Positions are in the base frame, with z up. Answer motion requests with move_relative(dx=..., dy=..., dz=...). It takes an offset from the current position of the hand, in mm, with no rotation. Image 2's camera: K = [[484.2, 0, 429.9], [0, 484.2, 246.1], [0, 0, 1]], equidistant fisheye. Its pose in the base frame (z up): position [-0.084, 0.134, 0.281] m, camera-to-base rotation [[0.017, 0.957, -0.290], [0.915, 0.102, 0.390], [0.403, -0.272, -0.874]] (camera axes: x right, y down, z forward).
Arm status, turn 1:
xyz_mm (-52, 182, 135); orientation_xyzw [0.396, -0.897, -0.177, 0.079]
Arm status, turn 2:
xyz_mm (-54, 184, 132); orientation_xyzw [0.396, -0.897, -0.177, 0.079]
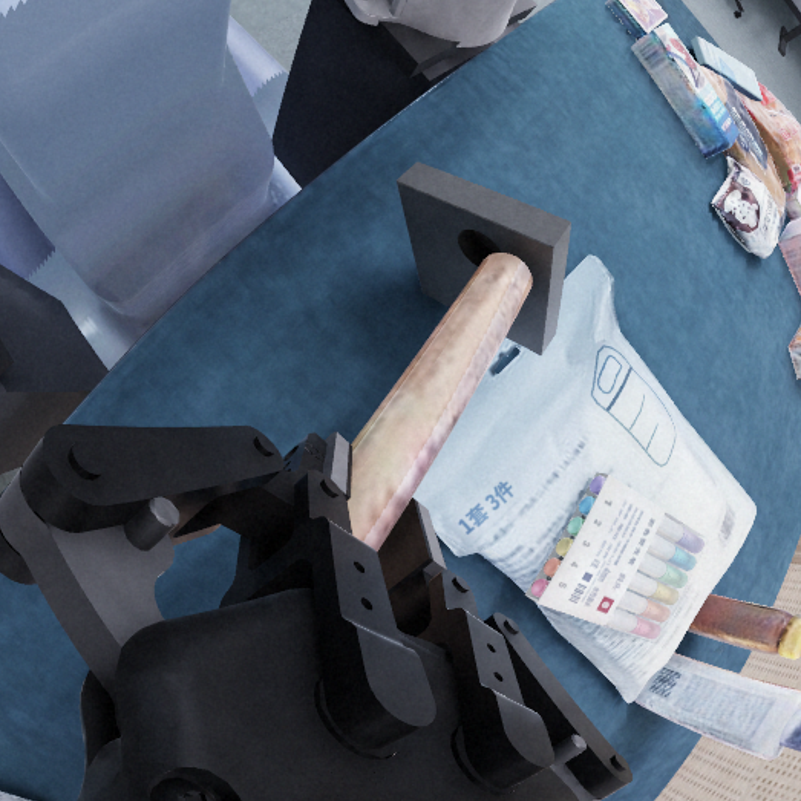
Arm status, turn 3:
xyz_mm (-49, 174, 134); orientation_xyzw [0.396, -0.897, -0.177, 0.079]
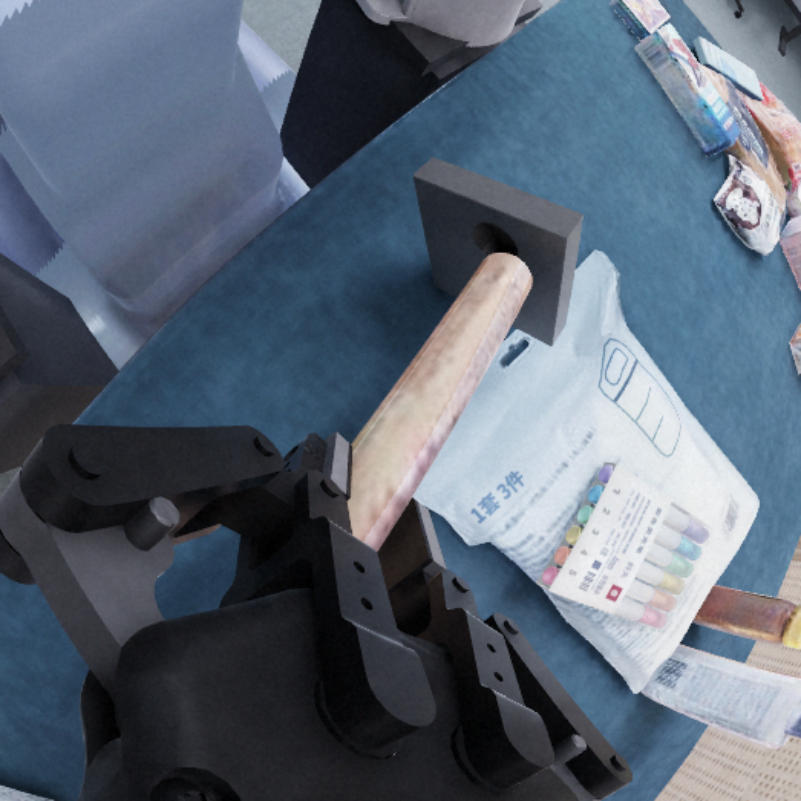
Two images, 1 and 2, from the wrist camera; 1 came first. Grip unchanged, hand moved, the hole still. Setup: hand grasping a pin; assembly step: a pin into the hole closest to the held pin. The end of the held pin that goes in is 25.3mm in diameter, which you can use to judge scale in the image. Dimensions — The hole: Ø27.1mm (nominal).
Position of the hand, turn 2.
(-54, 184, 132)
